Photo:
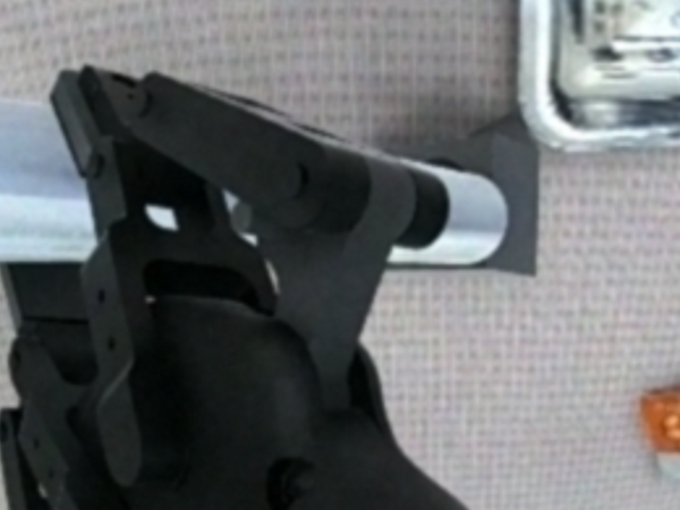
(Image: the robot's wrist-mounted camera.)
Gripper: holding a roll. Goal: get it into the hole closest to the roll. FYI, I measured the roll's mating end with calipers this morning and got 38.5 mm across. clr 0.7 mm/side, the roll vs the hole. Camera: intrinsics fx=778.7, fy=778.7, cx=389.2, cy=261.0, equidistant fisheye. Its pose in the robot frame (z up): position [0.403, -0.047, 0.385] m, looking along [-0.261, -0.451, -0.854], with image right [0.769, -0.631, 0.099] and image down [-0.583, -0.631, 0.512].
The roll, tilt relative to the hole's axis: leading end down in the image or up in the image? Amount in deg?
Up, 4 degrees
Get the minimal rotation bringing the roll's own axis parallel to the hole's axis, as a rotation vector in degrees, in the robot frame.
[-9, -3, 0]
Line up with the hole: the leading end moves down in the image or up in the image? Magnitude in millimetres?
Up, 4.3 mm
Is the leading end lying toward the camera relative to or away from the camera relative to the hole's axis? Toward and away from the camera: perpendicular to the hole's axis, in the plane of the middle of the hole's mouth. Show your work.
Leading end at (469, 218), hole at (434, 200)
Gap along the axis ≈ 3.3 mm
Pushed straight in, it lands at (473, 220)
Its miss has a component of 43.0 px toward the camera
Scale that way ≈ 1.73 px/mm
Offset = 43.0 / 1.73 = 24.9 mm
=> Toward
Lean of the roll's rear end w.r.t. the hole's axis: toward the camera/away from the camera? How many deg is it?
Toward, 8 degrees
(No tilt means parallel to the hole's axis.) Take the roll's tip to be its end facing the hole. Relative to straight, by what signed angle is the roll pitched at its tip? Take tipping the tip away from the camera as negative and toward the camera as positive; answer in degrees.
-8°
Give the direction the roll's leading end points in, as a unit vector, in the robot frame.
[0.24, -0.74, -0.63]
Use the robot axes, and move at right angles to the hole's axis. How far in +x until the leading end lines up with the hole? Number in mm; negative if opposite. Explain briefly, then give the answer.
Move down in the image ≈ -4.3 mm, along [-0.77, -0.50, 0.40]
Move away from the camera ≈ 24.9 mm, along [-0.58, 0.27, -0.77]
x: -4.3 × -0.77 + 24.9 × -0.58 = -11.1 mm
=> -11.1
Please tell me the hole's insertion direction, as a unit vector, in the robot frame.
[0.28, -0.82, -0.50]
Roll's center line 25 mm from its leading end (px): (438, 216)
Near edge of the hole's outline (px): (467, 208)
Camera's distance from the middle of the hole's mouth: 35.5 cm
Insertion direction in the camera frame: [0.68, 0.10, 0.73]
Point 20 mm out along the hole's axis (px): (405, 192)
